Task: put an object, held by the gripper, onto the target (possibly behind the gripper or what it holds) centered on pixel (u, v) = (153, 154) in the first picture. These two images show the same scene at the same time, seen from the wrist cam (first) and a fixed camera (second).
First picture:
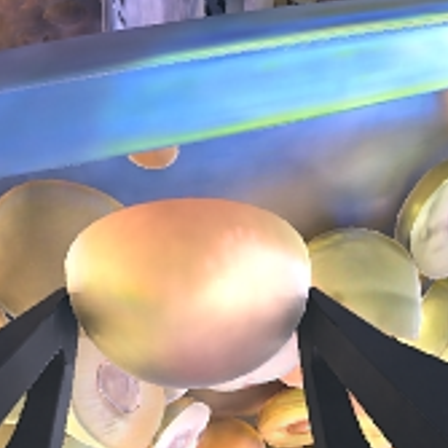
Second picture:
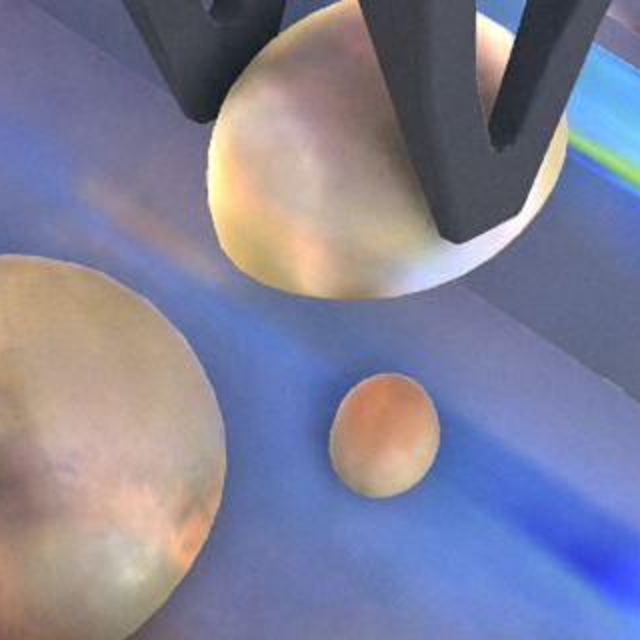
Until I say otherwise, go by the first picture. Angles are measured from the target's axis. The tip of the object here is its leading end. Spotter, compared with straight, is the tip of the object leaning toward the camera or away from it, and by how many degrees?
Toward the camera, 2°

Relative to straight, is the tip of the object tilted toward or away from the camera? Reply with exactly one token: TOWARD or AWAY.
TOWARD

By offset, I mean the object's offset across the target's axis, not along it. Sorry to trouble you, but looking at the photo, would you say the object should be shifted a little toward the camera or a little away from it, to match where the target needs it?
away

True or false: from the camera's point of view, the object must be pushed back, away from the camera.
True

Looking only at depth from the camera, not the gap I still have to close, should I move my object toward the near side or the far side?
Toward the far side.

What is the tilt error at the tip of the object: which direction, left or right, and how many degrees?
Right, 15°

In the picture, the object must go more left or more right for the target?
More right

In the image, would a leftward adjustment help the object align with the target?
No

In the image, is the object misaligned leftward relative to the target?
Yes
